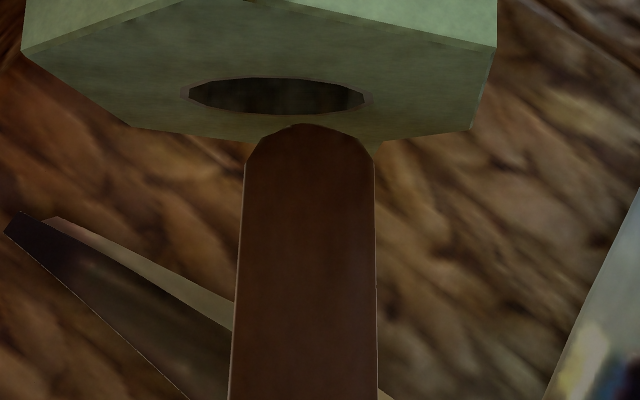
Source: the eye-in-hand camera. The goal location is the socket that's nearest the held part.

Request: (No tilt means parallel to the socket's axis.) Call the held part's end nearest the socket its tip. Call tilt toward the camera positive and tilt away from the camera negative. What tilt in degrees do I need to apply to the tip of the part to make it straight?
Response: +2°
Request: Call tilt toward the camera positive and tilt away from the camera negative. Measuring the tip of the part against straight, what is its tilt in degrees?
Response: -2°
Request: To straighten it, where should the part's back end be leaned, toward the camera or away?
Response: It should be leaned away from the camera.
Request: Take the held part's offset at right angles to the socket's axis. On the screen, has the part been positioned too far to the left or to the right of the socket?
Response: It has been positioned too far to the right.
